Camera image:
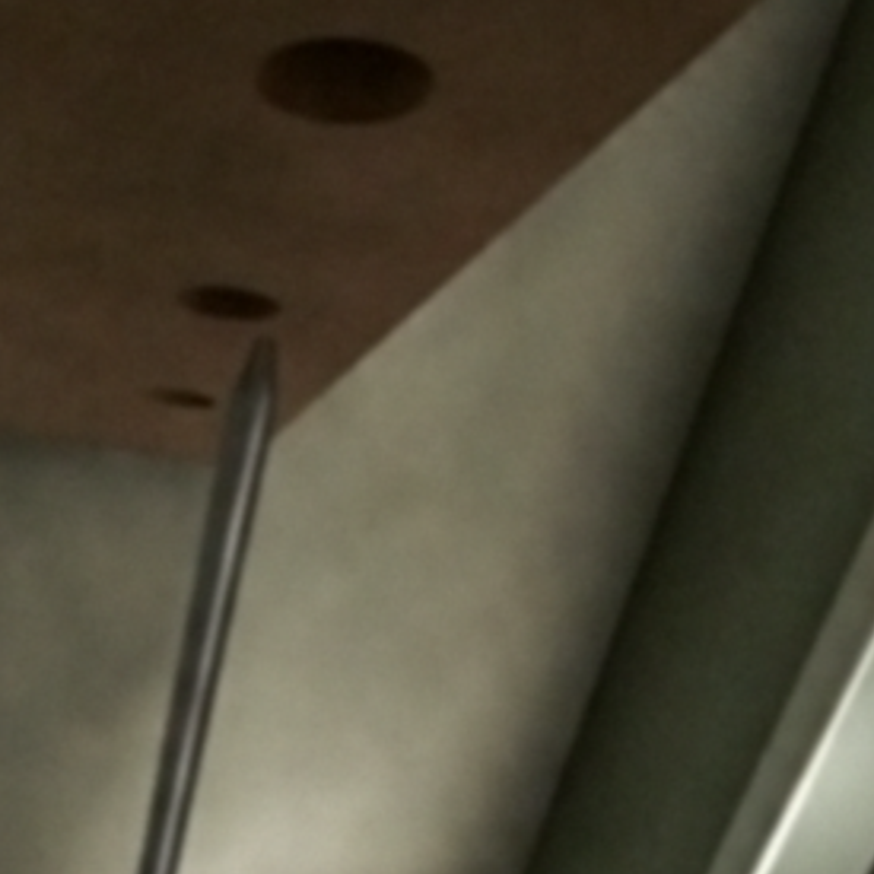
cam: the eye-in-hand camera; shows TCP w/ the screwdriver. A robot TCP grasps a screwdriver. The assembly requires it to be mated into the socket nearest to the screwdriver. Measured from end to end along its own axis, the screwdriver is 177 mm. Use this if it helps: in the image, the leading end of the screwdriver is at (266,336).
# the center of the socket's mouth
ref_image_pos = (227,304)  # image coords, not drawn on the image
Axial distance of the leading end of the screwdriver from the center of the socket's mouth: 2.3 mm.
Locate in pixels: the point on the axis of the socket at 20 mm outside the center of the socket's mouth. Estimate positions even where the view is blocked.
(168,575)

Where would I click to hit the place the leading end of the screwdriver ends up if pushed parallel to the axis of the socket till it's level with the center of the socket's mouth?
(274,300)

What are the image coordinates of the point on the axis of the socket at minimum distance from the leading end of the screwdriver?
(220,338)

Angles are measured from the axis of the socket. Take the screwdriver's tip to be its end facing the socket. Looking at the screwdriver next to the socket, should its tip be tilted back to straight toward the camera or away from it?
Its tip should be tilted back away from the camera.

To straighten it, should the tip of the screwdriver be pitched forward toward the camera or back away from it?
The tip should be pitched back away from the camera.

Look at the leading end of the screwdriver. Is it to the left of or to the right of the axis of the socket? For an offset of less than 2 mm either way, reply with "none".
Right

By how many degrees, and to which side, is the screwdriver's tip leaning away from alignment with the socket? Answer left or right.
3 degrees, left

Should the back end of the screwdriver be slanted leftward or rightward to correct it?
It should be slanted leftward.

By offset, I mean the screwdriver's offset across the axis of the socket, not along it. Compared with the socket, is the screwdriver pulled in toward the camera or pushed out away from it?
Pulled in

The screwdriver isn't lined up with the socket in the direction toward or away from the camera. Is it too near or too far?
Too near
